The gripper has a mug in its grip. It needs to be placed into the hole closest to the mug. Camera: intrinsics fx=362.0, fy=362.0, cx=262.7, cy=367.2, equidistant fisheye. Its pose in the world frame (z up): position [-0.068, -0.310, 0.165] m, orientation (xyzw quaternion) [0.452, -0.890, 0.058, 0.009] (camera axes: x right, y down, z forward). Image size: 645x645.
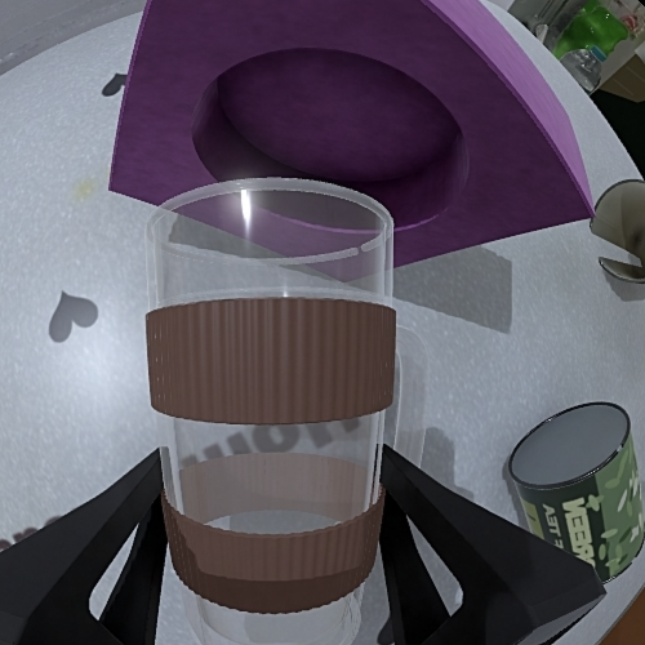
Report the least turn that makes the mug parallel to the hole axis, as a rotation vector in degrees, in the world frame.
[7, 6, -14]
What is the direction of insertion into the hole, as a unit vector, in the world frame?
[0.65, -0.76, 0.00]
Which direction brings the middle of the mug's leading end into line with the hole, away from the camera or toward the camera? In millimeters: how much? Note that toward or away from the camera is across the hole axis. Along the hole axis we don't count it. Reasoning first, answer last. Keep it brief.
Leading end at (269, 230), hole at (326, 163)
Gap along the axis ≈ 17.4 mm
Pushed straight in, it lands at (281, 184)
Its miss has a component of 30.9 px away from the camera
Scale that way ≈ 1.97 px/mm
Offset = 30.9 / 1.97 = 15.7 mm
=> toward, 15.7 mm
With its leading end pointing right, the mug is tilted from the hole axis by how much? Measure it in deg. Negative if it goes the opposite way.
-14
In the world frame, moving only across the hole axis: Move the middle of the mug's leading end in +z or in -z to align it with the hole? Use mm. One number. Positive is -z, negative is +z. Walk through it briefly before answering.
Move right ≈ 11.4 mm, along [-0.76, -0.65, 0.03]
Move away from the camera ≈ -15.7 mm, along [-0.02, -0.02, -1.00]
z: 11.4 × 0.03 + -15.7 × -1.0 = 16.0 mm
=> -16.0
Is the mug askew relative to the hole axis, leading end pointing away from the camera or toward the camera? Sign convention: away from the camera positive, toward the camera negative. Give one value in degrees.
-9
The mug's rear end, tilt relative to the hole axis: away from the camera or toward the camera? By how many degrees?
away, 9 degrees
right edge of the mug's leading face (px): (386, 234)
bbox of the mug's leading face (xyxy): [144, 176, 393, 259]
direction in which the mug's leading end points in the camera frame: [-0.02, -1.00, -0.05]
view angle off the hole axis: 50 degrees
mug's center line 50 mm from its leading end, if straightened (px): (227, 397)
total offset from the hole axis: 19.4 mm
